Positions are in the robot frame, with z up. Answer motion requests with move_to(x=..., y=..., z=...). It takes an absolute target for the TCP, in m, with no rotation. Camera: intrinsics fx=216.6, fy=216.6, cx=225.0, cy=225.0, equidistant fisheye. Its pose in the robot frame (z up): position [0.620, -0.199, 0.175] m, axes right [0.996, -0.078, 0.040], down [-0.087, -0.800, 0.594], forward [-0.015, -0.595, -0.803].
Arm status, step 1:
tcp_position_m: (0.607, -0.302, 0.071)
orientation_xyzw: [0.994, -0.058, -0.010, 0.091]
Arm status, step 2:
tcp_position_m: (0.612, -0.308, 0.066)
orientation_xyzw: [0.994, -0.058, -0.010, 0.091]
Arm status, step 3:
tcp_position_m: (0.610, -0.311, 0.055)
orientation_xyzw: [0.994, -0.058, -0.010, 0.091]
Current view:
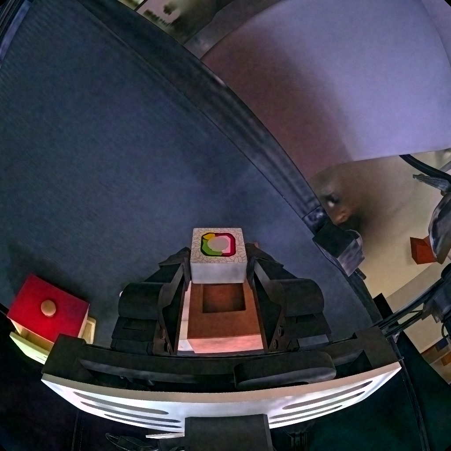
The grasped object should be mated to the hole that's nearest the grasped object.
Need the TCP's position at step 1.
(0.607, -0.302, 0.071)
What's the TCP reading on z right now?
0.055 m
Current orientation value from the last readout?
[0.994, -0.058, -0.010, 0.091]
